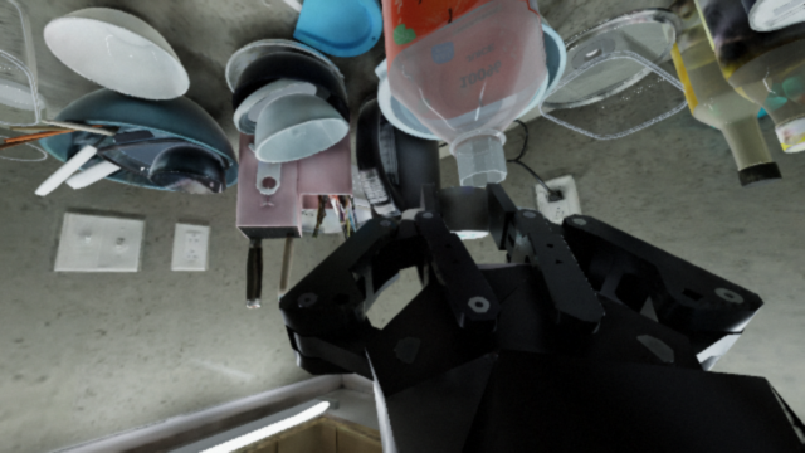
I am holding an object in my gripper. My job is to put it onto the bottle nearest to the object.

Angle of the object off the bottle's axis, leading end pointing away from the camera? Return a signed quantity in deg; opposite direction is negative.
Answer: -1
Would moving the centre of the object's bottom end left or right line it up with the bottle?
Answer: Right
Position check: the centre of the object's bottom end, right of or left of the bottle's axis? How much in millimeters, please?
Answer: Left, 14.6 mm
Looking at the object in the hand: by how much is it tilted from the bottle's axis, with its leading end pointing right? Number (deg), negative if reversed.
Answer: +4
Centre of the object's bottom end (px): (458, 195)
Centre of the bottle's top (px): (482, 180)
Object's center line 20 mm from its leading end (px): (459, 229)
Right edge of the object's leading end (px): (487, 192)
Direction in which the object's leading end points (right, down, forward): [0.00, -0.98, 0.20]
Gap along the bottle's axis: 7.0 mm
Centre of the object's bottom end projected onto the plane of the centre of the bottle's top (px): (456, 183)
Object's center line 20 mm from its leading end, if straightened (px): (462, 229)
